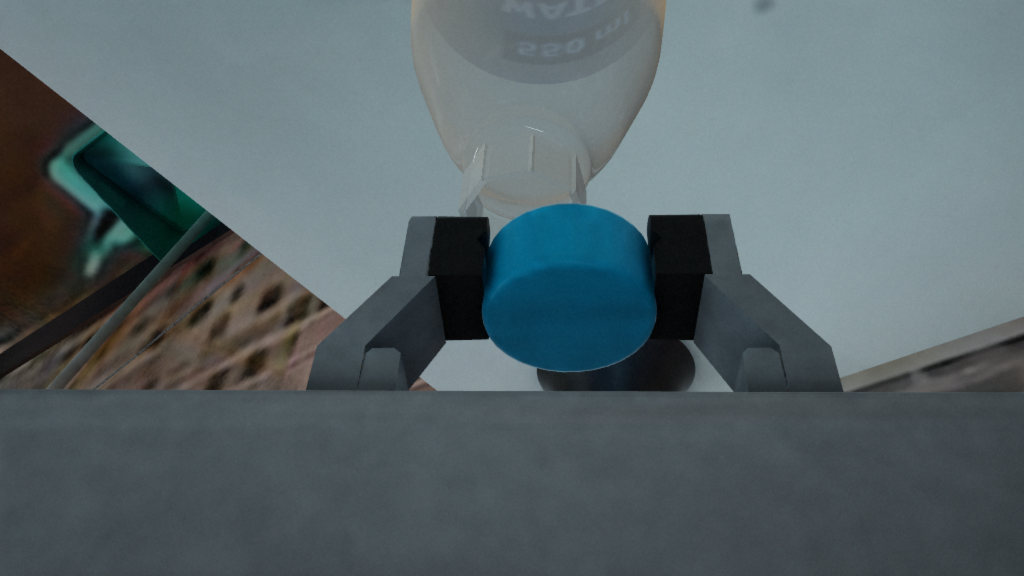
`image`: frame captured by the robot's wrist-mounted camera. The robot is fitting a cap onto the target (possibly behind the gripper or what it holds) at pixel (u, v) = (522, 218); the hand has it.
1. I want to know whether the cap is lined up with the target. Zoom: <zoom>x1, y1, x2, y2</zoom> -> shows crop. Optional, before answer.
<zoom>340, 60, 750, 470</zoom>
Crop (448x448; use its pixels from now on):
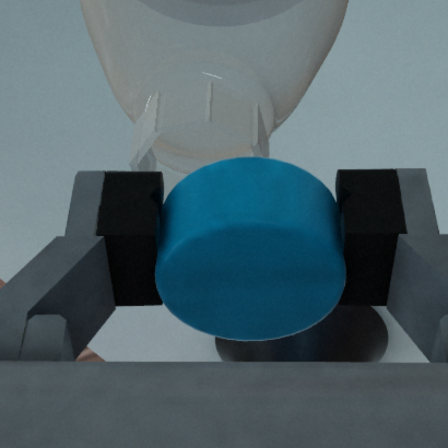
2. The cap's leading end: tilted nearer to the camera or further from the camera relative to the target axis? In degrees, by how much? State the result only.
Nearer, 1°
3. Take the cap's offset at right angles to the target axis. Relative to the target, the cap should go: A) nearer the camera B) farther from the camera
B
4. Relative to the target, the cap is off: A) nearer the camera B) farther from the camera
A
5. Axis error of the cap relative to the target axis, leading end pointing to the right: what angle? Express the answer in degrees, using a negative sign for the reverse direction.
-1
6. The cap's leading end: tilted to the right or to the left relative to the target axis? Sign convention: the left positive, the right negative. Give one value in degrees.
1
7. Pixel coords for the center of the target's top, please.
(199,173)
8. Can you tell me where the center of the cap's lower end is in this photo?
(249,220)
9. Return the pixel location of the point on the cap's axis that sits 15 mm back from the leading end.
(250,287)
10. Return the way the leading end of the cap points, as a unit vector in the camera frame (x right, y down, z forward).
[0.04, -0.74, 0.67]
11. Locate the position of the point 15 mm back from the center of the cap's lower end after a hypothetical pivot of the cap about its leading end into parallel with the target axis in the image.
(248,285)
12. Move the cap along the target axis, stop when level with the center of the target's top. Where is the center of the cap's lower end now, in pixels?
(250,172)
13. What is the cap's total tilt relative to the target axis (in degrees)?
1°
